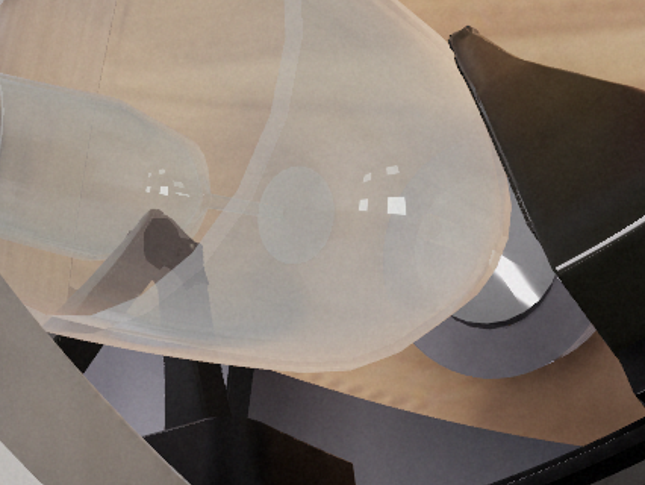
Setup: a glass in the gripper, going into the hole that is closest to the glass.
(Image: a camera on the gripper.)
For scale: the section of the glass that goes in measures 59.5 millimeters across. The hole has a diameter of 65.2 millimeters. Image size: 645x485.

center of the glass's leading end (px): (486, 248)
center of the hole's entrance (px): (487, 255)
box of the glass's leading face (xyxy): [414, 175, 561, 323]
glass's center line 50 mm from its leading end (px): (448, 234)
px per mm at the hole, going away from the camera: 2.1
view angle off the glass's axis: 15 deg
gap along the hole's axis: 27.6 mm
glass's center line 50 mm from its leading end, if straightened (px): (424, 245)
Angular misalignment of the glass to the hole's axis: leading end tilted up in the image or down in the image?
down
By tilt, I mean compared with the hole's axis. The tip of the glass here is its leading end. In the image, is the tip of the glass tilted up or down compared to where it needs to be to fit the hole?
down
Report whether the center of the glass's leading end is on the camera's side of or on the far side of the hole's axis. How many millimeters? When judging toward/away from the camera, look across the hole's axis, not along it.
camera's side, 11.0 mm
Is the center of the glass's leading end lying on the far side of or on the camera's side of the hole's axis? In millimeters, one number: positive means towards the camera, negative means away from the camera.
11.0
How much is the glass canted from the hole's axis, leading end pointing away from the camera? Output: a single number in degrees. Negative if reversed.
9
